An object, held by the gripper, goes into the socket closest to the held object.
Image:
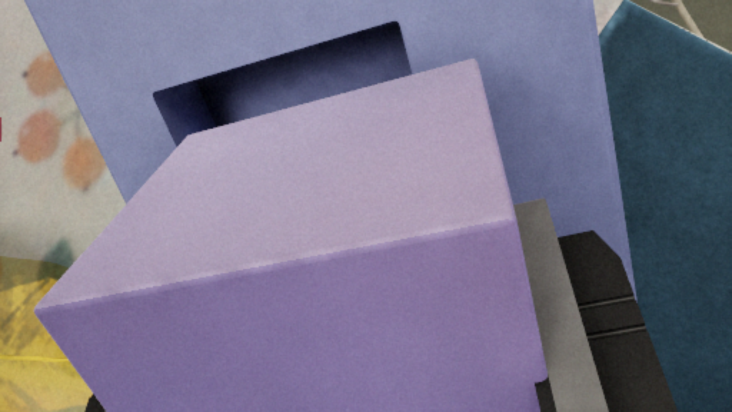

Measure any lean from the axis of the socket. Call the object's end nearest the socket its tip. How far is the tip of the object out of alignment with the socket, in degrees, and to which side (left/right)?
2 degrees, left
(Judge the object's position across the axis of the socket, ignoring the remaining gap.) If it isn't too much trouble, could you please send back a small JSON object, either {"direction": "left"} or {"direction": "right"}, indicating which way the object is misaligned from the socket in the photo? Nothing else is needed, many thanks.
{"direction": "right"}
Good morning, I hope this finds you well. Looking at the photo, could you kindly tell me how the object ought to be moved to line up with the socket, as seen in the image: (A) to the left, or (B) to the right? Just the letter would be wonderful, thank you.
A
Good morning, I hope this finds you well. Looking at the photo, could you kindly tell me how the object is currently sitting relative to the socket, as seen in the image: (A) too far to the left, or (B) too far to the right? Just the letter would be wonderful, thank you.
B
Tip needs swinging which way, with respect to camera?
Away from the camera.
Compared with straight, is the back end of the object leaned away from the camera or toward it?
Away from the camera
